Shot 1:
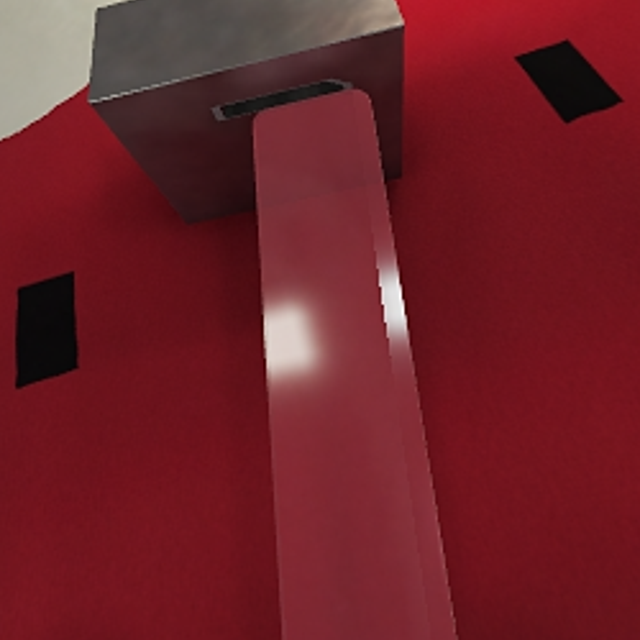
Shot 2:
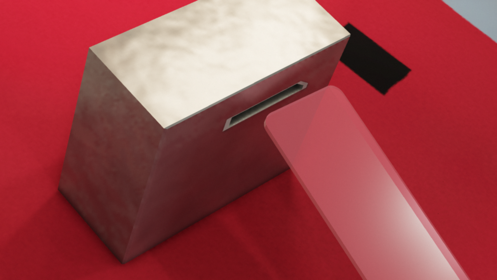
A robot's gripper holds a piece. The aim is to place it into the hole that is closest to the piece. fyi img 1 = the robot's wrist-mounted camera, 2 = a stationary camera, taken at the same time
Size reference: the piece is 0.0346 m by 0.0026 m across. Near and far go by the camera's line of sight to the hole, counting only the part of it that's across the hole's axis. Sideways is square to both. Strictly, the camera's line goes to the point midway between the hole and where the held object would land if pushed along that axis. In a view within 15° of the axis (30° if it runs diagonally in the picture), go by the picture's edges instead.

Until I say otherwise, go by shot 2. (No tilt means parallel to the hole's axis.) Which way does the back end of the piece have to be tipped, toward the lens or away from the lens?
Toward the lens
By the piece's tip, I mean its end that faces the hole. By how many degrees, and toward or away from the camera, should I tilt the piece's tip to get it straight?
4 degrees, away from the camera.
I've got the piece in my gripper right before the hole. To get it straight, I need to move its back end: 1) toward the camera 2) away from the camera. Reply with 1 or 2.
1
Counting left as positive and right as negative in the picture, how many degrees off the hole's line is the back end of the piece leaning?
11°
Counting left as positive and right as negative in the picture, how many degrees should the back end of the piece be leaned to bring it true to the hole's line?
-11°
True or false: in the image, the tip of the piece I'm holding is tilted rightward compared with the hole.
True
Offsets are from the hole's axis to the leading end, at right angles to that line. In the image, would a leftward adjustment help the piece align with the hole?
Yes
